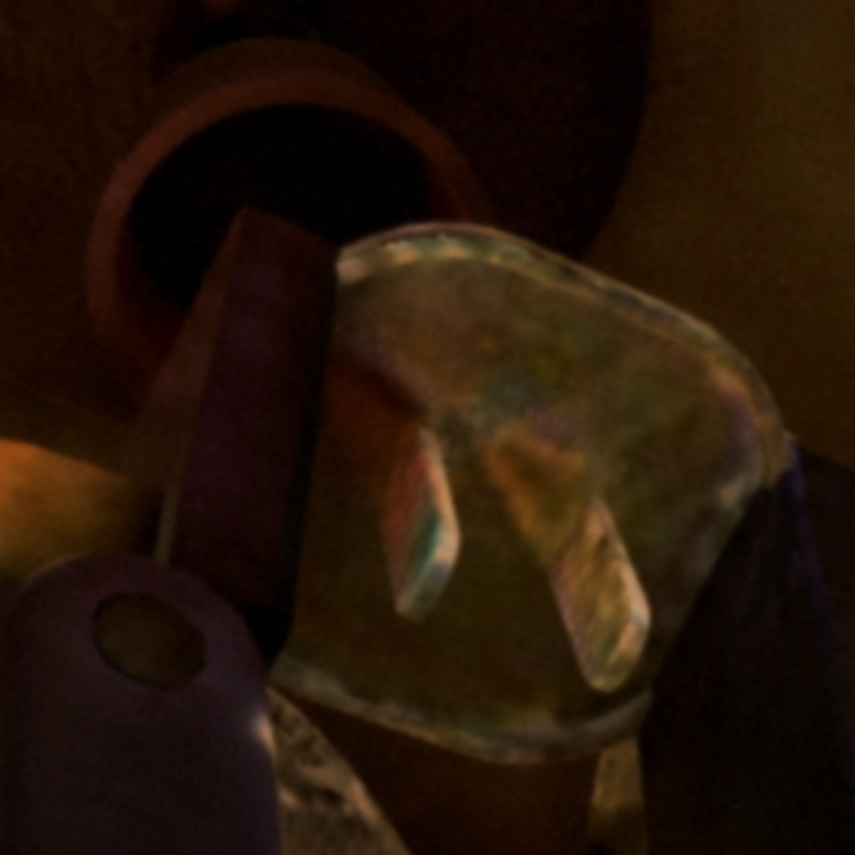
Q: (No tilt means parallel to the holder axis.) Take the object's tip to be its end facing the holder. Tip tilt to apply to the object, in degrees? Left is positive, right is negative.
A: +2°

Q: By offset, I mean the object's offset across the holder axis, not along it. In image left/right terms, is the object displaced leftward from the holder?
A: No

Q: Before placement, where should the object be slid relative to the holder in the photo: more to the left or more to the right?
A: It should be slid more to the left.

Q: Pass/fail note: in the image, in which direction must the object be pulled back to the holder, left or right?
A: Left

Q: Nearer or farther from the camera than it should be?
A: farther
